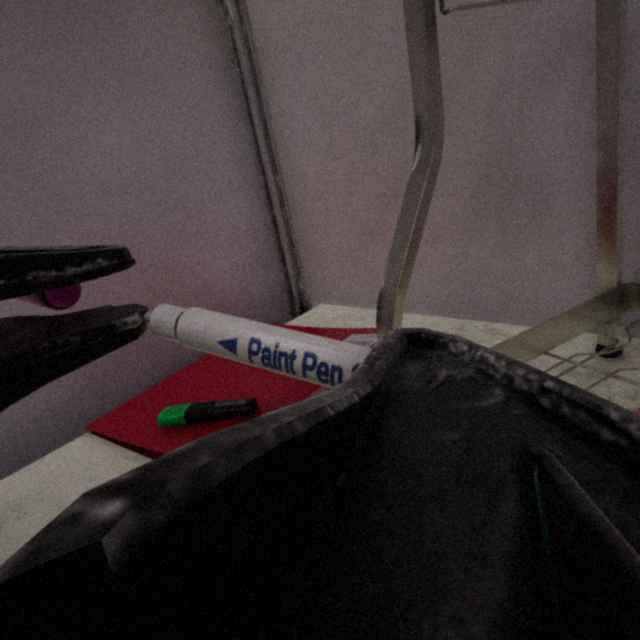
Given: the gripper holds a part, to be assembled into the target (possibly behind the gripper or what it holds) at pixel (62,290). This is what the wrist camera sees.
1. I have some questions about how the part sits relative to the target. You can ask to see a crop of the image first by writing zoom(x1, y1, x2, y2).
zoom(0, 150, 310, 460)
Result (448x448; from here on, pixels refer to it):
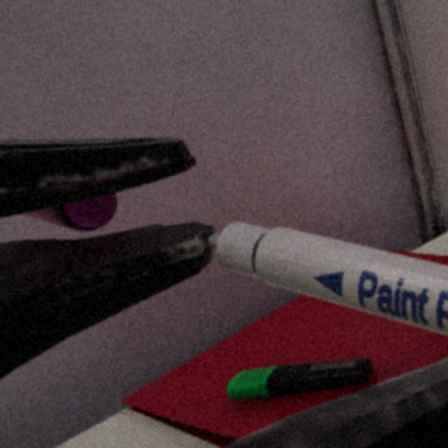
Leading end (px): [210, 239]
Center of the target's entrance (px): [89, 203]
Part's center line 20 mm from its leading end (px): [303, 263]
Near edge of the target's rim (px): [64, 197]
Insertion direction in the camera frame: [-0.77, -0.12, 0.63]
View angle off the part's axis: 44 degrees
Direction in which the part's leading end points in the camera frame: [-0.88, -0.19, 0.44]
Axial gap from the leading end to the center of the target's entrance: 29.7 mm
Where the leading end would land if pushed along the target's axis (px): [128, 221]
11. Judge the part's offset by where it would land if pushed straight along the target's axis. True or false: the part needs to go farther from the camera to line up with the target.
False
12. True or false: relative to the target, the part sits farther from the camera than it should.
True
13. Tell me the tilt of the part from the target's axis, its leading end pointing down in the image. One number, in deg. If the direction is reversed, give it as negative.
-2
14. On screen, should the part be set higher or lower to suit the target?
higher
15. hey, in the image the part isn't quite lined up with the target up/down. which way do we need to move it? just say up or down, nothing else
up
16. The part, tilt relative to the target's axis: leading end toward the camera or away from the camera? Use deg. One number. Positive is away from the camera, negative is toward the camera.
-13
